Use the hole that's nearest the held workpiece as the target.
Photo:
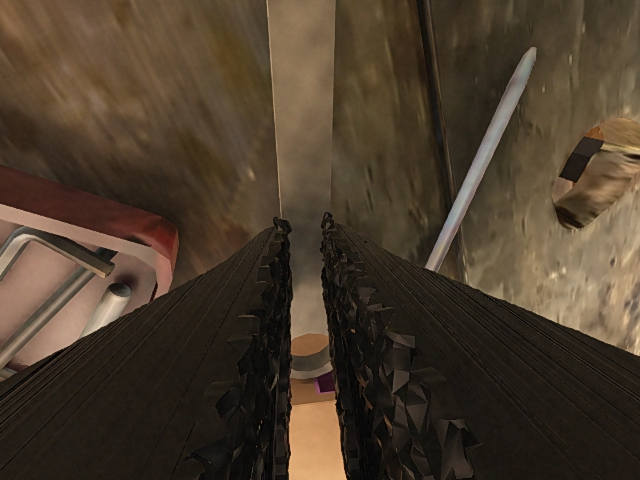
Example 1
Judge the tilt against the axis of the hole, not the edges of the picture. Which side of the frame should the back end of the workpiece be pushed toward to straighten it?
Right
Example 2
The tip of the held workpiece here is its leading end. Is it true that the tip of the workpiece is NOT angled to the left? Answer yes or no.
yes
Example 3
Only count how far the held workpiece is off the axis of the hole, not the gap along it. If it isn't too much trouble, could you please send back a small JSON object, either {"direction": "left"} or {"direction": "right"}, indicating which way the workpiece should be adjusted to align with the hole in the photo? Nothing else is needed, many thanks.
{"direction": "right"}
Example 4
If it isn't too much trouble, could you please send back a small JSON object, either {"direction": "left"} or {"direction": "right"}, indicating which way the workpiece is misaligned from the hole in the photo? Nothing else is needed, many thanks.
{"direction": "left"}
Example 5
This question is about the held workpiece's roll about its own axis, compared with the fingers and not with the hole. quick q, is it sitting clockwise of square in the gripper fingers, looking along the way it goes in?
no
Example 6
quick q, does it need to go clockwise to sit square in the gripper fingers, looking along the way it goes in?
yes
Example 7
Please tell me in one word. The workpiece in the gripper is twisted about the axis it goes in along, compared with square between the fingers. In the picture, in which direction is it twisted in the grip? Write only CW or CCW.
CCW
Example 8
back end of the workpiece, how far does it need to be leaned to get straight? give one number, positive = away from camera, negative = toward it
+5°
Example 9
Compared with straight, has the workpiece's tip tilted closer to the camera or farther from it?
Farther from the camera.
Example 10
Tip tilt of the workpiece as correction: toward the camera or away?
As correction, the tip should be tilted 5° toward the camera.
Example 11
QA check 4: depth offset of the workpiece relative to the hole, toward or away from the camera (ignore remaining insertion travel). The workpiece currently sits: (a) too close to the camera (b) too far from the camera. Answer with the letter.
a
